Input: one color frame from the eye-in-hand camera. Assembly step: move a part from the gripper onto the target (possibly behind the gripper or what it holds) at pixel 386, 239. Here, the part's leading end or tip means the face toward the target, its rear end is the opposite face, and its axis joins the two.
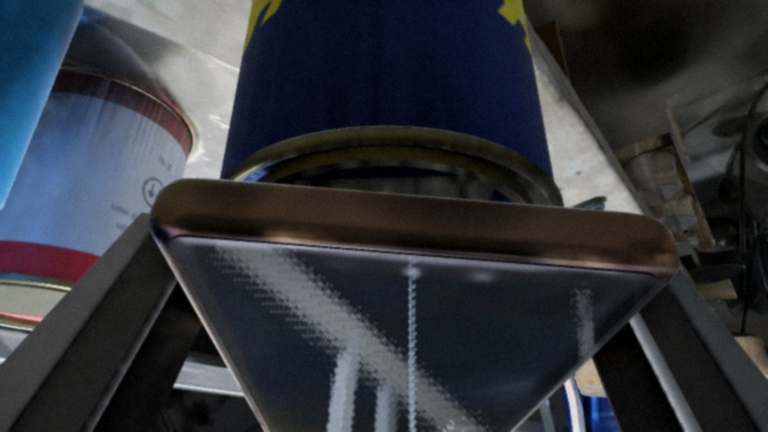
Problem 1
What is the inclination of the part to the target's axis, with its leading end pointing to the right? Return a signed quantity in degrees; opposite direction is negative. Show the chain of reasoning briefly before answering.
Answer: Leading end at (387, 375)
10 mm back along its center line: (385, 412)
If it were straight, that would be at (387, 413)
The difference has a component of 2.1 px to the left
At about 3.69 px/mm, that's 2.1 / 3.69 = 0.6 mm
Its rear end leans asin(0.6 / 10) = 3° that way, so its leading end points to the right
Answer: 3

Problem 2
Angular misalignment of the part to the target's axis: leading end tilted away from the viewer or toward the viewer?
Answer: away

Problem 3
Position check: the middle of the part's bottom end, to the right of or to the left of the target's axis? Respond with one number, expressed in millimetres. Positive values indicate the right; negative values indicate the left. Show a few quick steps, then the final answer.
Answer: Leading end at (387, 375), target at (386, 239)
Gap along the axis ≈ 42.8 mm
Pushed straight on, it lands at (387, 237)
Its miss has a component of 1.3 px to the right
Scale that way ≈ 3.09 px/mm
Offset = 1.3 / 3.09 = 0.4 mm
Answer: 0.4

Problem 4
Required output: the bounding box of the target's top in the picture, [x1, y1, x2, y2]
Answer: [209, 138, 565, 293]

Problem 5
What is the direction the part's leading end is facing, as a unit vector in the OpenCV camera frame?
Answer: [0.06, -0.80, 0.60]
